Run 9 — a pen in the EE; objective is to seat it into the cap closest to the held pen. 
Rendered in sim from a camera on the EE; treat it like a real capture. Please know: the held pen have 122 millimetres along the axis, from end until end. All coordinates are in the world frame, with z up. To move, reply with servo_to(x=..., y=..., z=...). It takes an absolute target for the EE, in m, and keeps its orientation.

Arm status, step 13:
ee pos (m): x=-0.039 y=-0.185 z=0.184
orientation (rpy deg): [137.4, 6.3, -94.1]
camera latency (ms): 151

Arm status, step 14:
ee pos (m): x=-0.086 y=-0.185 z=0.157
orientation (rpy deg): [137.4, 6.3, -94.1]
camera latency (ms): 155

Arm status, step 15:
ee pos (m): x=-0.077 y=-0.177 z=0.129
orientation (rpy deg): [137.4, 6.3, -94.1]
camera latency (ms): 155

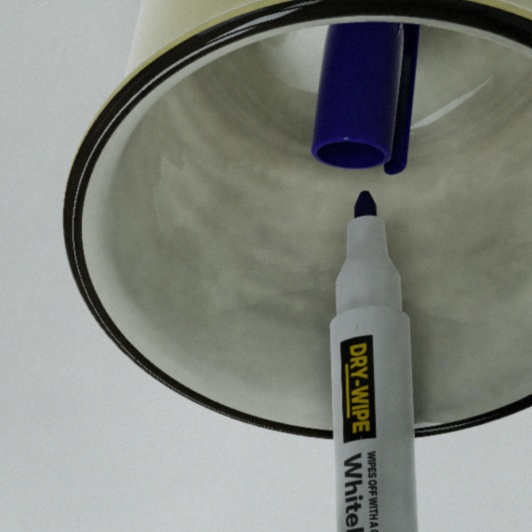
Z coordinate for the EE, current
0.129 m
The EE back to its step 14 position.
servo_to(x=-0.086, y=-0.185, z=0.157)
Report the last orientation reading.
[137.4, 6.3, -94.1]
